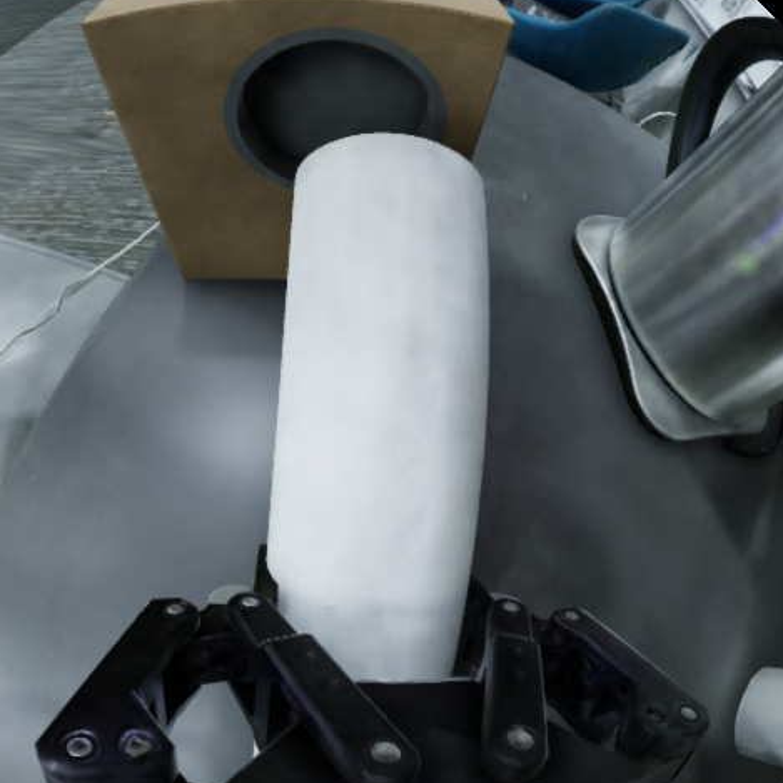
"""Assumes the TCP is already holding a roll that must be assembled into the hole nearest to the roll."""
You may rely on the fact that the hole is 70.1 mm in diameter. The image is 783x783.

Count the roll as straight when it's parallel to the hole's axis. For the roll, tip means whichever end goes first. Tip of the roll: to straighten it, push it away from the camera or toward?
Away
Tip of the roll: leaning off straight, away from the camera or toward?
Toward
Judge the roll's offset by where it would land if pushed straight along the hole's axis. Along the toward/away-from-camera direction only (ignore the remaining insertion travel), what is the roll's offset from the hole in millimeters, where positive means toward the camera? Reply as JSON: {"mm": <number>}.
{"mm": -13}
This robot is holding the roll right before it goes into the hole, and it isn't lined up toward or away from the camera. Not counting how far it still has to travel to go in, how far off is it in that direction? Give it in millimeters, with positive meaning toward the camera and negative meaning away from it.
-13 mm
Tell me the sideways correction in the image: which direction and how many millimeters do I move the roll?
Left, 18 mm
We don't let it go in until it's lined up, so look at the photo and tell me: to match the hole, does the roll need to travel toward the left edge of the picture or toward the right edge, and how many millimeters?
Toward the left edge, 18 mm
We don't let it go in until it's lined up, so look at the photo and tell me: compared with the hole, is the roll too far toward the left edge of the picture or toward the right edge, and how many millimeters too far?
Toward the right edge, 18 mm
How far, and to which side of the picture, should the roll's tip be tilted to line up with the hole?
2.4° to the left
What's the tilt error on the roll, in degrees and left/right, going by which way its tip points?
2.4° right
